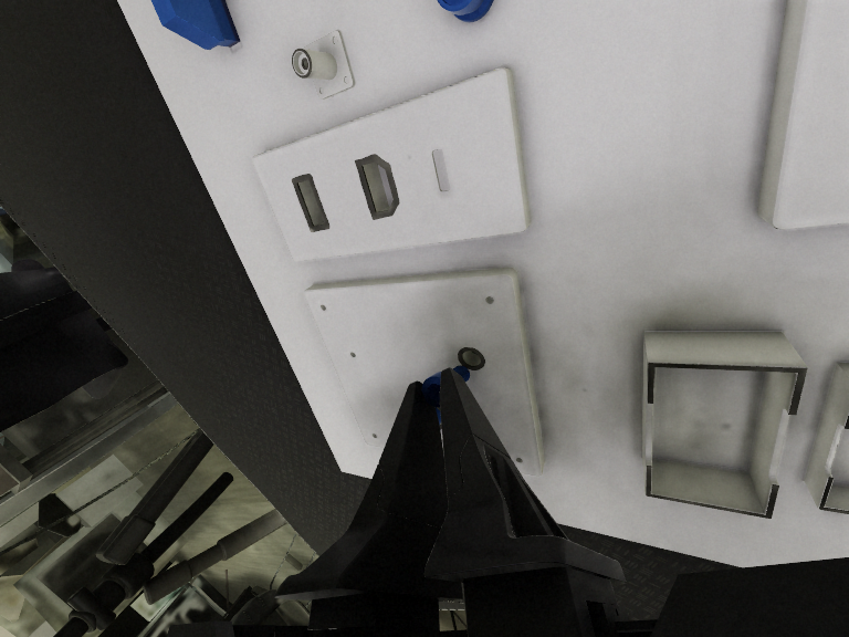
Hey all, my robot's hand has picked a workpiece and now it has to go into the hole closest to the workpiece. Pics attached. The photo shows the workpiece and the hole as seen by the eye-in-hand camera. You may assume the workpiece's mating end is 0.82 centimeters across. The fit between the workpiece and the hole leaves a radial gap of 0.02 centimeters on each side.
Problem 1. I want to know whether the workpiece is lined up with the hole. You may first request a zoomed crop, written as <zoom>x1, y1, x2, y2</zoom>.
<zoom>400, 320, 530, 450</zoom>
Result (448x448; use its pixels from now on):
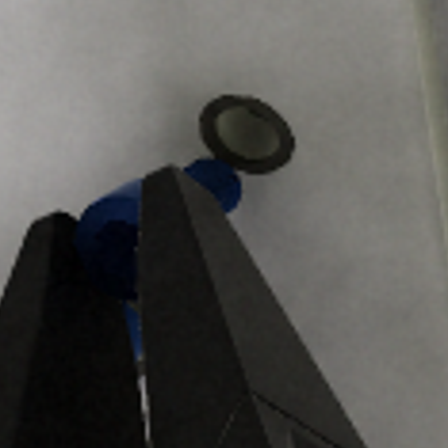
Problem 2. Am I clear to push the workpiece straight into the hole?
No. Swing the workpiece's tail end 11 deg right and 18 deg away from the camera, pivoting on its leading end. Move the workpiece 8.9 mm toward the camera. Then push it straight in.
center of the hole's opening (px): [245, 135]
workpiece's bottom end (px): [213, 186]
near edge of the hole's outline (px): [258, 112]
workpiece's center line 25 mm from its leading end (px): [133, 241]
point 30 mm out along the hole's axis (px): [163, 283]
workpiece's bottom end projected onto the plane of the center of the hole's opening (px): [218, 177]
